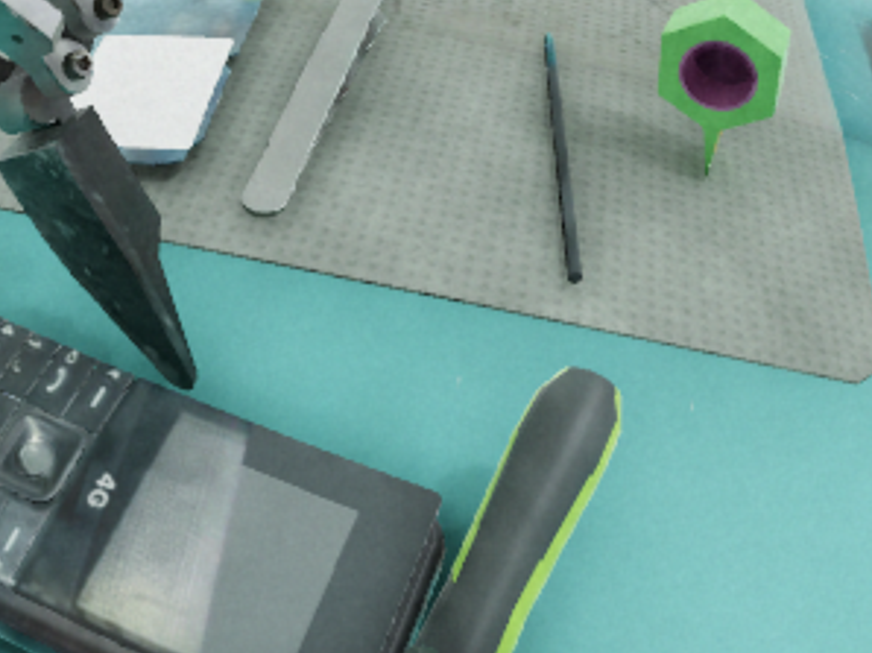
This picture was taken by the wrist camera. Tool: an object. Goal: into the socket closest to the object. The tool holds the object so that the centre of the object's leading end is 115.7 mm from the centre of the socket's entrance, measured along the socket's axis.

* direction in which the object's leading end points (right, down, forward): [0.38, -0.80, 0.45]
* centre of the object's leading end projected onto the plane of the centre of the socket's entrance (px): (719, 78)
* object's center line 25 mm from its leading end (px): (536, 499)
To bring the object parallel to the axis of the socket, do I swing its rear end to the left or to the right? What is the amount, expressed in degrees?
3° right
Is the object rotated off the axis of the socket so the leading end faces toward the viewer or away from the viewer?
toward
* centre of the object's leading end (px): (593, 381)
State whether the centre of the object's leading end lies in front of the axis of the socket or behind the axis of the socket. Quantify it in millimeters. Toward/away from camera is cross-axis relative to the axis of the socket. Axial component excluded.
0 mm
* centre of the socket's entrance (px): (717, 76)
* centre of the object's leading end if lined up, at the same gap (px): (590, 378)
